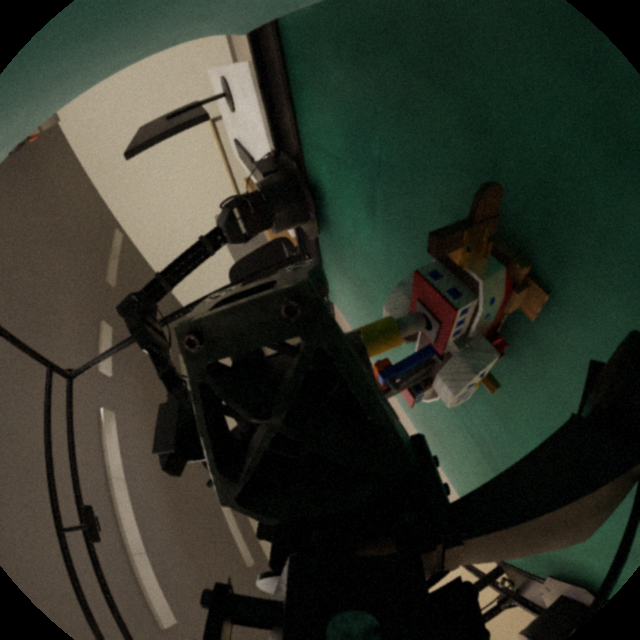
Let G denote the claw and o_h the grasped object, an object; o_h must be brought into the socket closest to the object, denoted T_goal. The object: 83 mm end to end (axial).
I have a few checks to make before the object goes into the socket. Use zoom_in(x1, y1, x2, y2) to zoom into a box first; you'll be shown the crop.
zoom_in(330, 260, 460, 390)
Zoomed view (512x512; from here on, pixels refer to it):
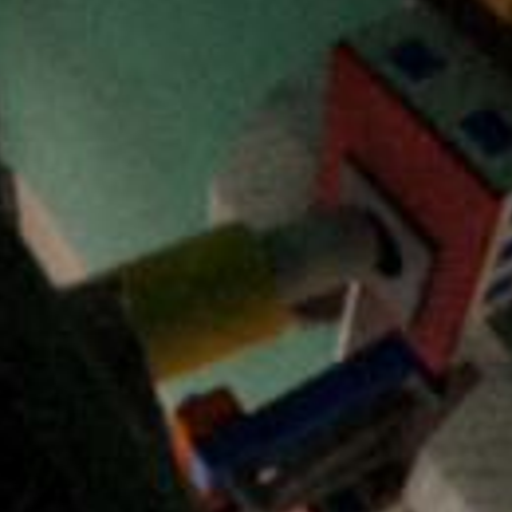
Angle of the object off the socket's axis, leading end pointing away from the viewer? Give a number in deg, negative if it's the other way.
-8
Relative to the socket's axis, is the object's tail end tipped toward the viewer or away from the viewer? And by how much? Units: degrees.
away, 8°
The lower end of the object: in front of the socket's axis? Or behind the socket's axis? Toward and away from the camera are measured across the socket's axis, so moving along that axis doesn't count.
in front
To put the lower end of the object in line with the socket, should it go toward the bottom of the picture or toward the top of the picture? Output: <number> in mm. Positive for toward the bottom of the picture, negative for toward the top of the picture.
3.0
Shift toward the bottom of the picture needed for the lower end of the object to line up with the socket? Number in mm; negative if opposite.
3.0
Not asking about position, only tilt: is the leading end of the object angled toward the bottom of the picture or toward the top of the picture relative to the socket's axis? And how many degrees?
down, 6°
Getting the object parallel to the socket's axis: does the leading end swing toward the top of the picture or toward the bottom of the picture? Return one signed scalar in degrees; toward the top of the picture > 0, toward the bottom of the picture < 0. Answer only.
6
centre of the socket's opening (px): (377, 244)
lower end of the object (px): (363, 233)
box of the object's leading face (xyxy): [347, 199, 380, 266]
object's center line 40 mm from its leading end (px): (160, 316)
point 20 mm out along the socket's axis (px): (293, 290)
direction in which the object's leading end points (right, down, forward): [0.93, -0.36, -0.02]
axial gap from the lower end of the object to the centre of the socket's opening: 6.6 mm
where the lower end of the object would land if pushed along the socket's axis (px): (391, 217)
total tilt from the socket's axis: 10°
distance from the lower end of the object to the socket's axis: 10.5 mm
